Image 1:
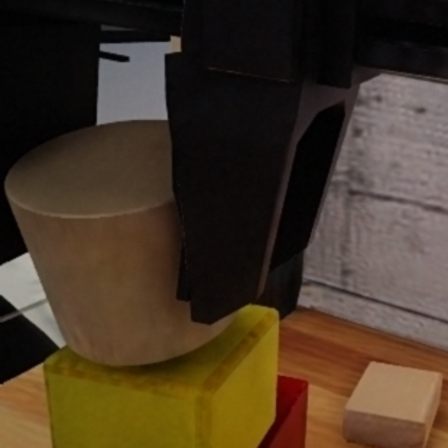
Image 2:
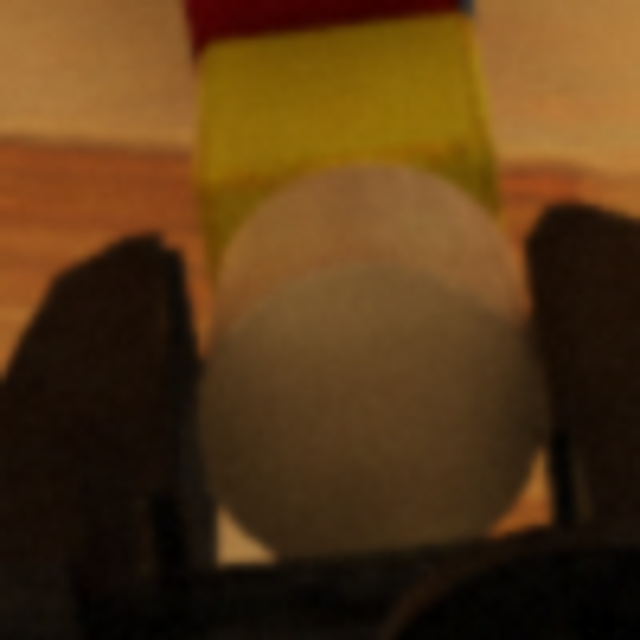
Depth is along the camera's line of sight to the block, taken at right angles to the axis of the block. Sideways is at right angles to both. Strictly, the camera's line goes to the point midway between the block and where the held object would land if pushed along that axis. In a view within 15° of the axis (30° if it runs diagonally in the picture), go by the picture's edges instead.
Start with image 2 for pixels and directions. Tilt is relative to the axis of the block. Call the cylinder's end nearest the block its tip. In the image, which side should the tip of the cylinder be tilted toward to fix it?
Left

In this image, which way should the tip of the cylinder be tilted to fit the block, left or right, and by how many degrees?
Left, 2 degrees

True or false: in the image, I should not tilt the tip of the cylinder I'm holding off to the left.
False

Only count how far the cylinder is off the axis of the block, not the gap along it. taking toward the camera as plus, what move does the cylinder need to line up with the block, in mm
-3 mm

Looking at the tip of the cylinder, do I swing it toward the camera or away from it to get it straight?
Toward
